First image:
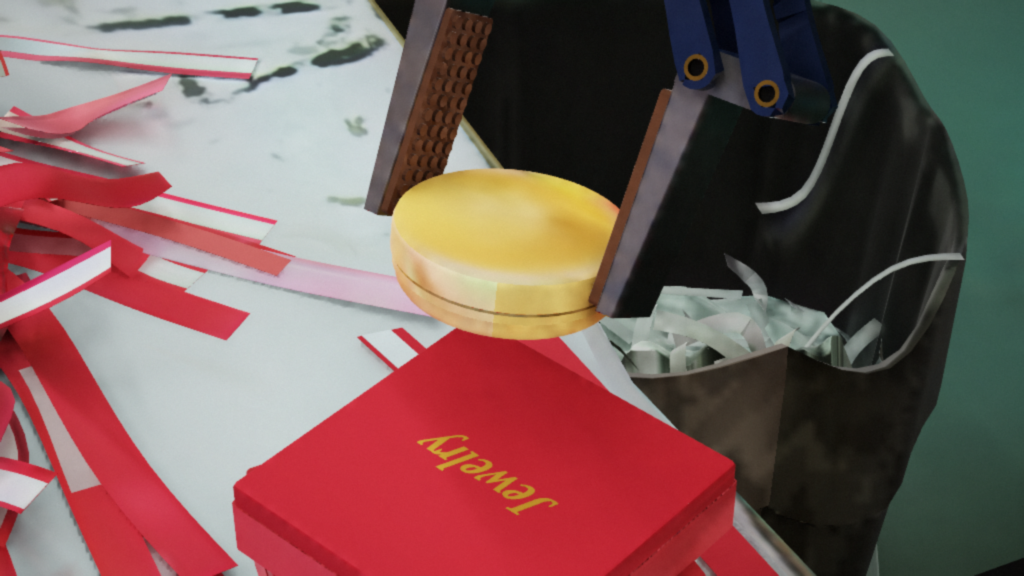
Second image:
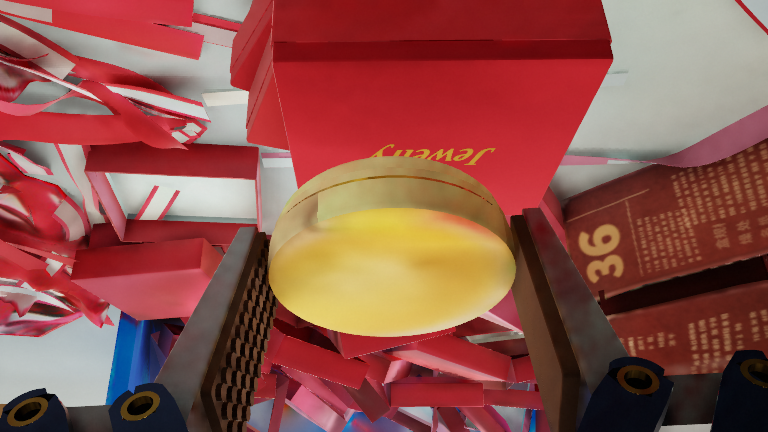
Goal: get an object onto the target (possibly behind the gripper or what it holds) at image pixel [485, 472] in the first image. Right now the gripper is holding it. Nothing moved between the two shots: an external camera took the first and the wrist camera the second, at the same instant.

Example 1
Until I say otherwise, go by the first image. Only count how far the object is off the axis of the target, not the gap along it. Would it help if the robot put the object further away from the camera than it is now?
No

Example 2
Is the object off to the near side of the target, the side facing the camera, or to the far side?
far

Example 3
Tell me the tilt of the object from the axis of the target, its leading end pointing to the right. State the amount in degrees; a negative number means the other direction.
-5.9

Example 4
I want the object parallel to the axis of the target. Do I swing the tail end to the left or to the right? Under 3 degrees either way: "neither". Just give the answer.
Left

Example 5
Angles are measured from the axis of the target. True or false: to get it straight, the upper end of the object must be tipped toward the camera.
True

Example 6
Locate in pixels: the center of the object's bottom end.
[507, 282]

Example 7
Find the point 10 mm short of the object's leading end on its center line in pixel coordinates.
[511, 247]

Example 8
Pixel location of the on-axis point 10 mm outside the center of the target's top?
[485, 442]

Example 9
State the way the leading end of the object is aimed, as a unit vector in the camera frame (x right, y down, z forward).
[-0.10, 0.86, 0.50]

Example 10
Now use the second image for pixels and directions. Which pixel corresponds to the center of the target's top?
[429, 155]

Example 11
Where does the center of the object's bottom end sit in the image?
[390, 227]

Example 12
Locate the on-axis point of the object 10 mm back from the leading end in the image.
[391, 259]

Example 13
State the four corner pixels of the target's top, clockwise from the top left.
[269, 62], [617, 58], [534, 216], [303, 220]

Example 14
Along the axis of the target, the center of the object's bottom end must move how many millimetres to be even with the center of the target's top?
37.7 mm

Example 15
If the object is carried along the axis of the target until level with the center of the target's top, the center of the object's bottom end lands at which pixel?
[385, 108]

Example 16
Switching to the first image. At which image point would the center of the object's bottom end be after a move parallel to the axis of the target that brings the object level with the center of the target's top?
[507, 396]

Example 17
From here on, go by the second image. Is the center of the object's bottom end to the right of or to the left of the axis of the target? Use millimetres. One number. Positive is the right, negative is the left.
-12.5

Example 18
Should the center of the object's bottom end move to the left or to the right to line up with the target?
Right
